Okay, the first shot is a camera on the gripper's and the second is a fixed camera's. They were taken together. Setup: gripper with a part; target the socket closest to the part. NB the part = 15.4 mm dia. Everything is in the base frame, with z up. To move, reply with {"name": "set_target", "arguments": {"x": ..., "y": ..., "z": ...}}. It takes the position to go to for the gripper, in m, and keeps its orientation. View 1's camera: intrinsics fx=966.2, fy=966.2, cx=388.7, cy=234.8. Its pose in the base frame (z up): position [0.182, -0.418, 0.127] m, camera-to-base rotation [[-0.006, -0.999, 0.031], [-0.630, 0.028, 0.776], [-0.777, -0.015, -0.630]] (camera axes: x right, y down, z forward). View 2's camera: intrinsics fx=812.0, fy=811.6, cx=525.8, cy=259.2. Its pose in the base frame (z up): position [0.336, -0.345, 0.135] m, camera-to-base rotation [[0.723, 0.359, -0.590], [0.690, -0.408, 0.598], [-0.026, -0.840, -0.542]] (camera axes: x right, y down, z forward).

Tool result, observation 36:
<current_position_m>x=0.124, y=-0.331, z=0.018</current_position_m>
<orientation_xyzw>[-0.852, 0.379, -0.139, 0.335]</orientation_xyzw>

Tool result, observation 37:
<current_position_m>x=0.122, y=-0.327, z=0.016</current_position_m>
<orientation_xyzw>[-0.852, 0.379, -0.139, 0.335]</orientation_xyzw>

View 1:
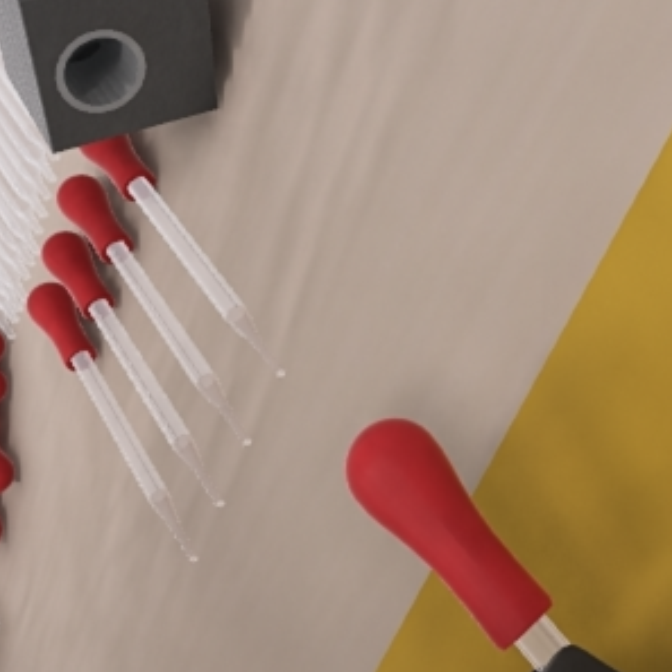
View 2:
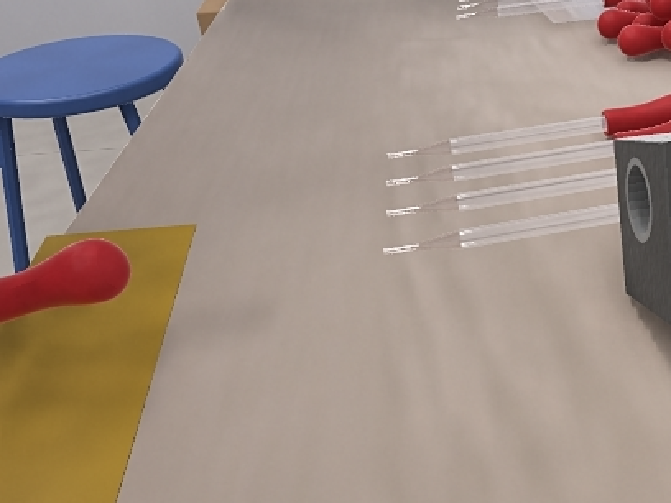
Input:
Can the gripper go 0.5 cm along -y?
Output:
{"name": "set_target", "arguments": {"x": 0.122, "y": -0.332, "z": 0.016}}
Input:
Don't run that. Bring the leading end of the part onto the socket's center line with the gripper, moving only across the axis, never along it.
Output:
{"name": "set_target", "arguments": {"x": 0.122, "y": -0.327, "z": 0.016}}
